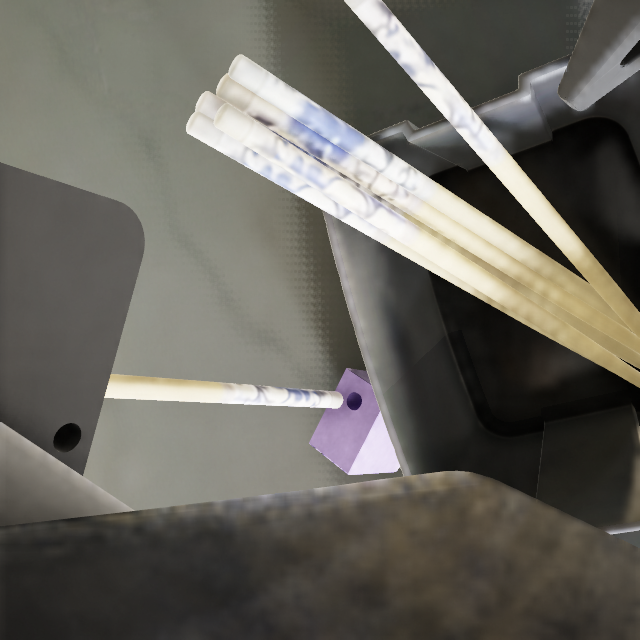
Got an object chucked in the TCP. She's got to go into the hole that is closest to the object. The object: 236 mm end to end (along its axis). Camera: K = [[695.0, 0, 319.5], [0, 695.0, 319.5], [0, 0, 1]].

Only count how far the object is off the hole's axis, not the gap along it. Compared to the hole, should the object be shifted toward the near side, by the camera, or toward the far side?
Toward the near side, 7 mm.
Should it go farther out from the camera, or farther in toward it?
Farther in toward the camera, 7 mm.
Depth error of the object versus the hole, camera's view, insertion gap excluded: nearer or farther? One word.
farther
